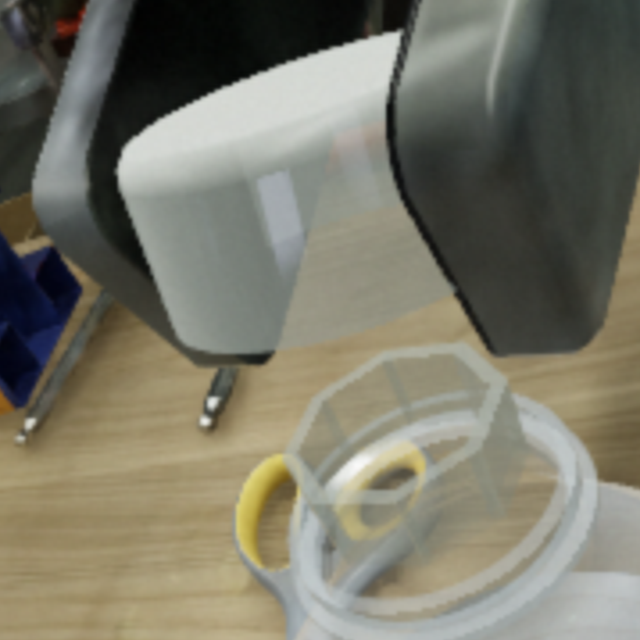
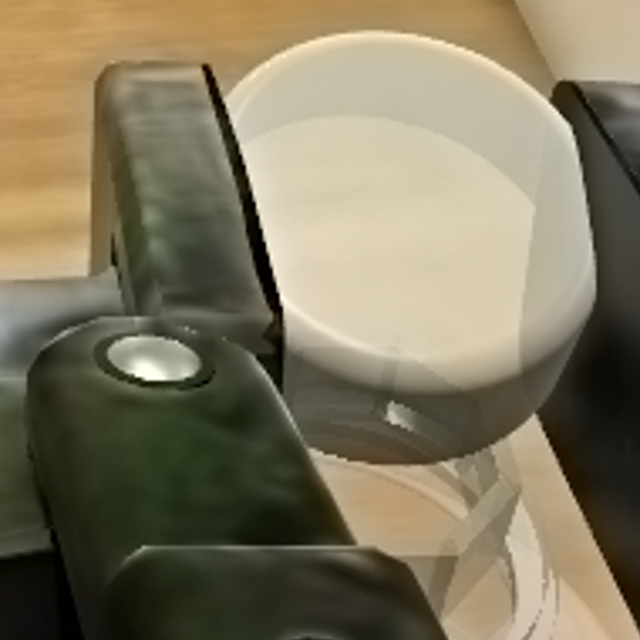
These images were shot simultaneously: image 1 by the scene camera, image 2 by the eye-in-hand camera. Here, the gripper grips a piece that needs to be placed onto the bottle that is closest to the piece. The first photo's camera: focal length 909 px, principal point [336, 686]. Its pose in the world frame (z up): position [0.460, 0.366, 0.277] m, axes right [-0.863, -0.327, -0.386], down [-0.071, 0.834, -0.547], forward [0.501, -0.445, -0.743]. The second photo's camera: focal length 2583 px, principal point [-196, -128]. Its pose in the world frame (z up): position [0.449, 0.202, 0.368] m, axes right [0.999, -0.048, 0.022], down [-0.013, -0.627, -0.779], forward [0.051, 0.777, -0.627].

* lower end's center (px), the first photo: [341, 269]
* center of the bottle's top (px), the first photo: [389, 420]
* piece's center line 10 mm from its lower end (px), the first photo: [300, 111]
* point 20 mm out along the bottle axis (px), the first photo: [290, 196]
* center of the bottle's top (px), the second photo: [371, 439]
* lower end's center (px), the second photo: [373, 282]
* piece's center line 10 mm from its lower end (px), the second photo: [400, 202]
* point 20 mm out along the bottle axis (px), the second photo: [422, 234]
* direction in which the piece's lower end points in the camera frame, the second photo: [0.01, 0.62, 0.79]
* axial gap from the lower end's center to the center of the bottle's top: 14.6 mm
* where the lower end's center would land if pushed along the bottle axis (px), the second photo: [338, 429]
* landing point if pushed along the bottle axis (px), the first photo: [408, 426]
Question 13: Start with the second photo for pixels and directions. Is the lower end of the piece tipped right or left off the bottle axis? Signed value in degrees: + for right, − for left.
-3
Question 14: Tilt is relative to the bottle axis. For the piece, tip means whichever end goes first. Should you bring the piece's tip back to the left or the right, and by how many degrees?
The right, 3°
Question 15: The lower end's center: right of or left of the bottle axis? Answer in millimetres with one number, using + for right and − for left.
-2.2
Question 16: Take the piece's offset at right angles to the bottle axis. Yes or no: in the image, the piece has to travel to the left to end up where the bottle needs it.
No
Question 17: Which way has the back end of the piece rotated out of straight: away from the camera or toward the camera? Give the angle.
Toward the camera, 13°
